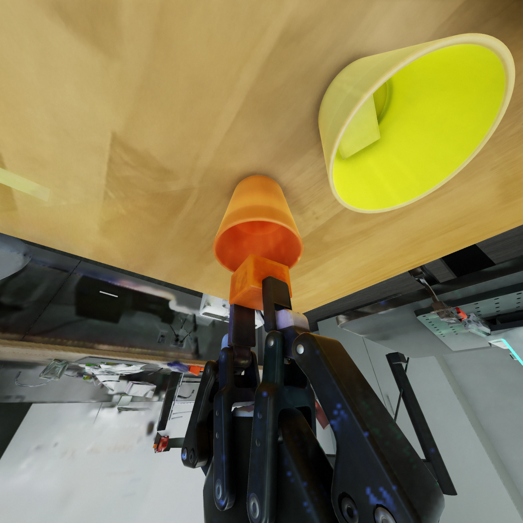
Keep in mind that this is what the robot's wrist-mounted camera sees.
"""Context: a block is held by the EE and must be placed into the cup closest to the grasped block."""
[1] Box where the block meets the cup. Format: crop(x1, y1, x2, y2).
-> crop(180, 180, 330, 330)
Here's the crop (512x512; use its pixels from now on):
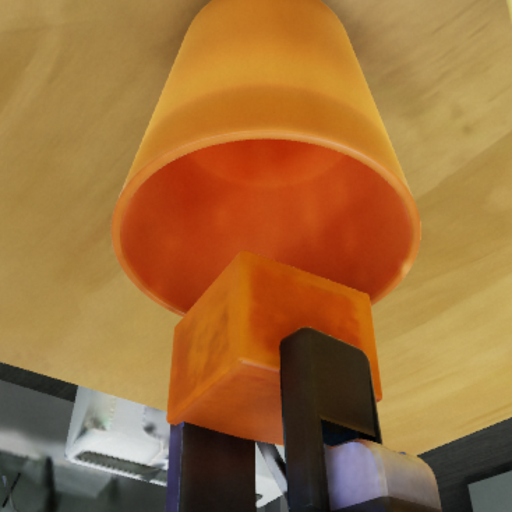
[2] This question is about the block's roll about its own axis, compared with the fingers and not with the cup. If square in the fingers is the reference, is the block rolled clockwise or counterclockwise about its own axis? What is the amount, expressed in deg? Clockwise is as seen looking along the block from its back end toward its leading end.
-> 10 degrees counterclockwise
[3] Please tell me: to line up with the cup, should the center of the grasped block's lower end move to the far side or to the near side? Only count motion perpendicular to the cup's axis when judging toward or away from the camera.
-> Near side
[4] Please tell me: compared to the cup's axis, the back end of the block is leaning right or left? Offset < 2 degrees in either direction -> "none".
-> none
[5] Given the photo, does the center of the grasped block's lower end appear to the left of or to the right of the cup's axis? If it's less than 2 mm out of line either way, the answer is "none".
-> none
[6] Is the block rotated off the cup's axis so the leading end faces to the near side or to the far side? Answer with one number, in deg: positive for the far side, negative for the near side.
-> -1
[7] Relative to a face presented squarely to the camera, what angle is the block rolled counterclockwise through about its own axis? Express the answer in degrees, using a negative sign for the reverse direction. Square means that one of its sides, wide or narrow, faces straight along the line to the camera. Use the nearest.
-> -33
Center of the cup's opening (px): [266, 251]
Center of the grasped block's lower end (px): [268, 310]
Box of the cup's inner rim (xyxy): [120, 139, 410, 328]
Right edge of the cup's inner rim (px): [409, 250]
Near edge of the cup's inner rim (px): [265, 138]
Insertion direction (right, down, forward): [-0.02, -0.79, 0.61]
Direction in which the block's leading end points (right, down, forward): [-0.04, -0.80, 0.60]
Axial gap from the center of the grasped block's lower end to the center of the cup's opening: 12 mm
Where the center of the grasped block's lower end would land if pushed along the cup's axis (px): [268, 271]
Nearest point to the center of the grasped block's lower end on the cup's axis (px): [266, 290]
